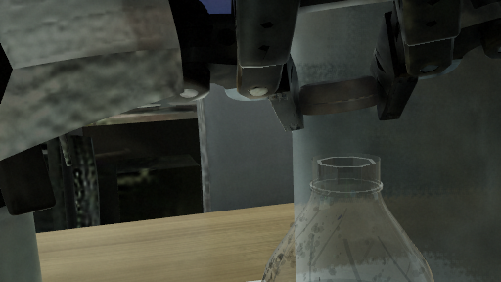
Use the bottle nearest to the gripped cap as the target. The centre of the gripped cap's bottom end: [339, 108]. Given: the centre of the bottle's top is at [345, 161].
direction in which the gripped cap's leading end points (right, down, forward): [0.15, 0.98, 0.14]
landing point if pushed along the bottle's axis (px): [340, 162]
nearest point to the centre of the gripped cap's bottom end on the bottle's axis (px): [345, 107]
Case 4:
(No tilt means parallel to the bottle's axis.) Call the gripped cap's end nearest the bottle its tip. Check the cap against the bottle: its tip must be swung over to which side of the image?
Left
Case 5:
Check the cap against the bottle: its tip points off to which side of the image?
Right
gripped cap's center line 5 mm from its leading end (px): [337, 94]
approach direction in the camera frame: [0.04, 0.99, 0.15]
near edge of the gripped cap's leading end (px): [339, 112]
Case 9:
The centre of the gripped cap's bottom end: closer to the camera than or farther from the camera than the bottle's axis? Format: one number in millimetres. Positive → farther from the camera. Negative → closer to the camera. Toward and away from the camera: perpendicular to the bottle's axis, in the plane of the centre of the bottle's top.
-2.3
